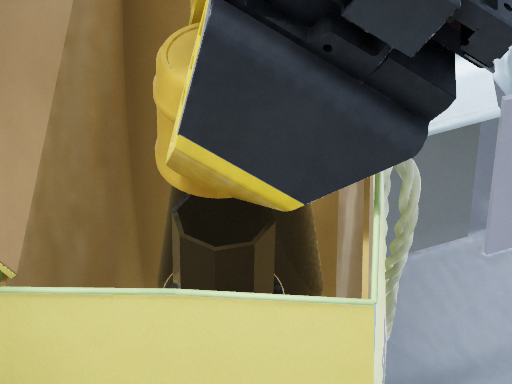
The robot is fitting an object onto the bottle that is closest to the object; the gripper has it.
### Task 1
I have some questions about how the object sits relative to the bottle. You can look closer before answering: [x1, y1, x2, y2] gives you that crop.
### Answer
[130, 110, 320, 300]
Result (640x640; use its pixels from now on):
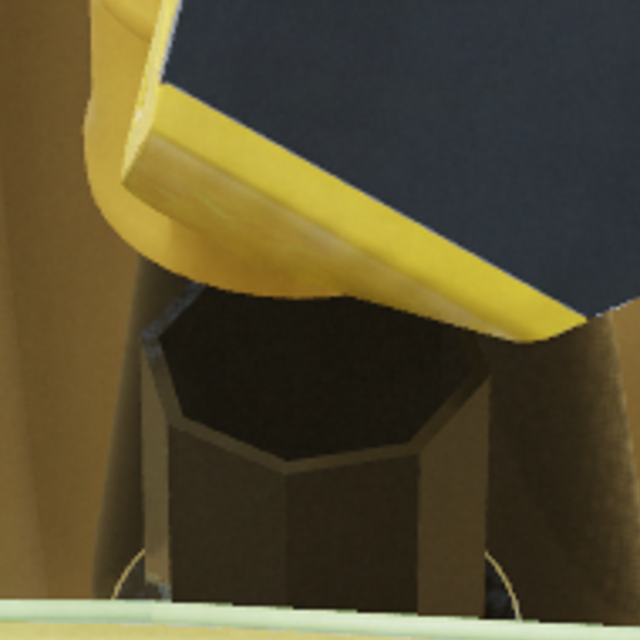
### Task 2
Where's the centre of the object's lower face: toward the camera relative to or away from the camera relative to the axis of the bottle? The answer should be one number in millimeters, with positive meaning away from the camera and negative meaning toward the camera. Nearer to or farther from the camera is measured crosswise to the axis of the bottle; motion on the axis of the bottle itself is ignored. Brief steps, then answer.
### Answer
Lower end at (299, 159), bottle at (315, 354)
Gap along the axis ≈ 16.1 mm
Pushed straight on, it lands at (301, 312)
Its miss has a component of 42.3 px away from the camera
Scale that way ≈ 8.28 px/mm
Offset = 42.3 / 8.28 = 5.1 mm
=> 5.1
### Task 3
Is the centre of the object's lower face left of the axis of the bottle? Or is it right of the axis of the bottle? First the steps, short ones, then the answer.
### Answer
Lower end at (299, 159), bottle at (315, 354)
Gap along the axis ≈ 16.1 mm
Pushed straight on, it lands at (301, 312)
Its miss has a component of 13.9 px left
Scale that way ≈ 12.45 px/mm
Offset = 13.9 / 12.45 = 1.1 mm
=> Left
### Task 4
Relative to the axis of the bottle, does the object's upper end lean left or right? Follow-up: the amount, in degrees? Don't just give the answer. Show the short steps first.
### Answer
Lower end at (299, 159)
10 mm back along its center line: (299, 60)
If it were straight, that would be at (298, 61)
The difference has a component of 1.2 px right
At about 12.85 px/mm, that's 1.2 / 12.85 = 0.1 mm
Its upper end leans asin(0.1 / 10) = 1° that way, so its lower end points left
=> Right, 1°
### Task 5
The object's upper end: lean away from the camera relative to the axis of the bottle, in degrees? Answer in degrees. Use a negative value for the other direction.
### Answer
1
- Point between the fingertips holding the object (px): (209, 61)
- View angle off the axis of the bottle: 48°
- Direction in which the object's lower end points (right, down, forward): [-0.01, 0.76, 0.65]
